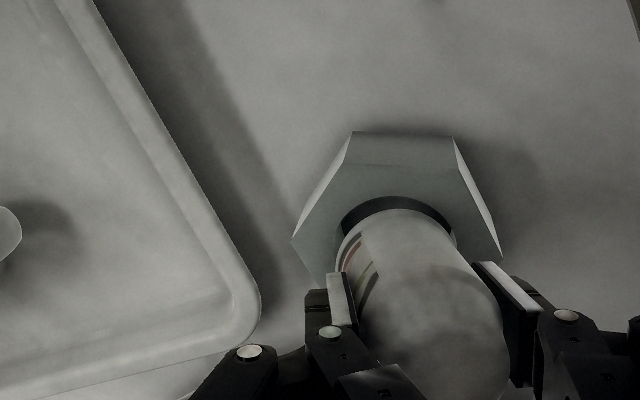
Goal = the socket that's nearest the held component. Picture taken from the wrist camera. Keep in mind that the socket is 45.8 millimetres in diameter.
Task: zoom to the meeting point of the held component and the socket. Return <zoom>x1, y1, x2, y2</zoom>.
<zoom>190, 70, 520, 400</zoom>
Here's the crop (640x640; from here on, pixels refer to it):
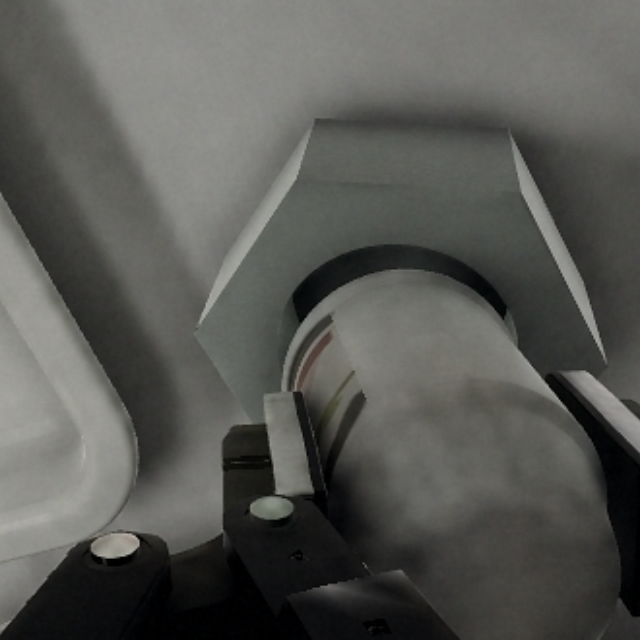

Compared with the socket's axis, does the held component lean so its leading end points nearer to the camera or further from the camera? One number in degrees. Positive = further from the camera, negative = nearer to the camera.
13

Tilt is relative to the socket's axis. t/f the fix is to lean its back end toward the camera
false

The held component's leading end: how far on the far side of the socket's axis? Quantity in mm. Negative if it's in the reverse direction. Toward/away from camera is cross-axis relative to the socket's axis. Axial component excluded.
1.8

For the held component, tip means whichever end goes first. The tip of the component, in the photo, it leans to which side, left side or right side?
left

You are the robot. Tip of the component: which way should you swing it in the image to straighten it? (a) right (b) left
a

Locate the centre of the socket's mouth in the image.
[395, 351]

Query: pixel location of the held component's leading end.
[399, 381]

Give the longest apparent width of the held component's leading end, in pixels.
237

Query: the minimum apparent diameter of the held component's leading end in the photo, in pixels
218

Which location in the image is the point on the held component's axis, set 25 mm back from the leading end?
[427, 437]

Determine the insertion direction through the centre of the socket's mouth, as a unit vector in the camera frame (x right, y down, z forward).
[0.16, -0.44, 0.89]

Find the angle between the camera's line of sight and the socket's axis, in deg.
32

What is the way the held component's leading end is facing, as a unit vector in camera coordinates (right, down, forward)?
[-0.04, -0.24, 0.97]

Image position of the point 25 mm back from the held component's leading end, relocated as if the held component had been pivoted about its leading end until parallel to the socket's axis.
[394, 465]

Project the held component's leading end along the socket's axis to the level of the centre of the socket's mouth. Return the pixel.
[400, 360]

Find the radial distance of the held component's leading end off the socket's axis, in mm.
2.0
